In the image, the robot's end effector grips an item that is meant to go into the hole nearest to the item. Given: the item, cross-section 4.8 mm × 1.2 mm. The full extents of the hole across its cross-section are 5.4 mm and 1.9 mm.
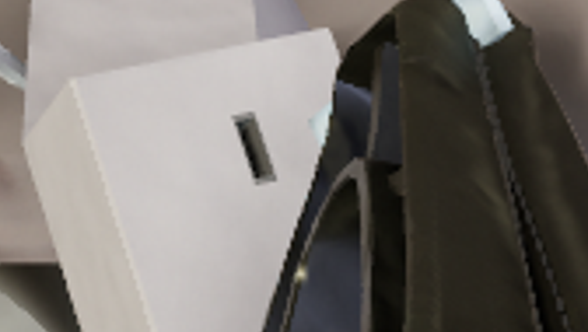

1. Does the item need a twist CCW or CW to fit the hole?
It needs a 7° twist CW.
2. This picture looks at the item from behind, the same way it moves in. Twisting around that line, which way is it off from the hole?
Counterclockwise.
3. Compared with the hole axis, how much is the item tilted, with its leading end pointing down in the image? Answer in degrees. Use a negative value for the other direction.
0
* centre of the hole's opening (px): (254, 148)
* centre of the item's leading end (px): (324, 143)
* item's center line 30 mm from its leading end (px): (483, 10)
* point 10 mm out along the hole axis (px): (297, 108)
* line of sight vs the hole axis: 29°
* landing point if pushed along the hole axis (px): (312, 152)
